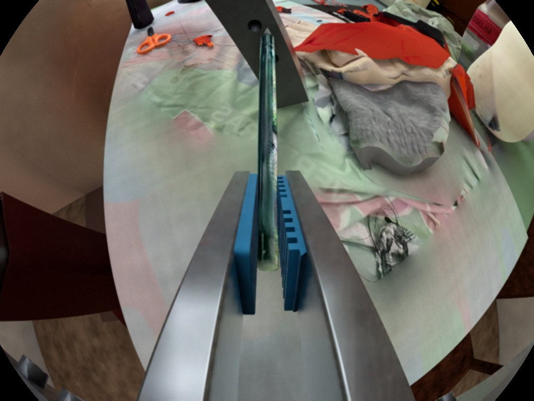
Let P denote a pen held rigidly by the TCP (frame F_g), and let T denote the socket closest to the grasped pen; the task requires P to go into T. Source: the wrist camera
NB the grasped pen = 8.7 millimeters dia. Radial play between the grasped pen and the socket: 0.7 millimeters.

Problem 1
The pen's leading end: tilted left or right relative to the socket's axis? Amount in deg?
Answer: Left, 1 degree
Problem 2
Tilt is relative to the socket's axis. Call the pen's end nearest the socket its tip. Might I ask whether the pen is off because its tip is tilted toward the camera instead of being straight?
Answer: Yes
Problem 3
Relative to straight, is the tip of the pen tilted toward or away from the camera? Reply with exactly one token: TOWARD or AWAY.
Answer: TOWARD
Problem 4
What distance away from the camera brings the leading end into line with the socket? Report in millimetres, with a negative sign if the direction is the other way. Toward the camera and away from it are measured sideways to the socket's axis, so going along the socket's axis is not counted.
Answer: +1.2
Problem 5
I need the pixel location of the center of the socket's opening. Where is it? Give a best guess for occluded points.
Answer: [254, 25]
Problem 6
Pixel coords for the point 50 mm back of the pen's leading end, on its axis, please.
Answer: [267, 74]
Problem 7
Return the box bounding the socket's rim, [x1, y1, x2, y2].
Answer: [247, 19, 261, 31]
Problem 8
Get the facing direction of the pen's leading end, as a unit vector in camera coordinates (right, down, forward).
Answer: [0.00, -0.98, 0.19]
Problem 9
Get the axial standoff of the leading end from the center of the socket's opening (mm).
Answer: 5.6 mm
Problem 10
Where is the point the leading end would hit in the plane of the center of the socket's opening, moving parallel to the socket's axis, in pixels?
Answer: [267, 25]
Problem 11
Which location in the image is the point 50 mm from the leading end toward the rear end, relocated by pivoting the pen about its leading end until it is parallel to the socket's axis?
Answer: [266, 65]
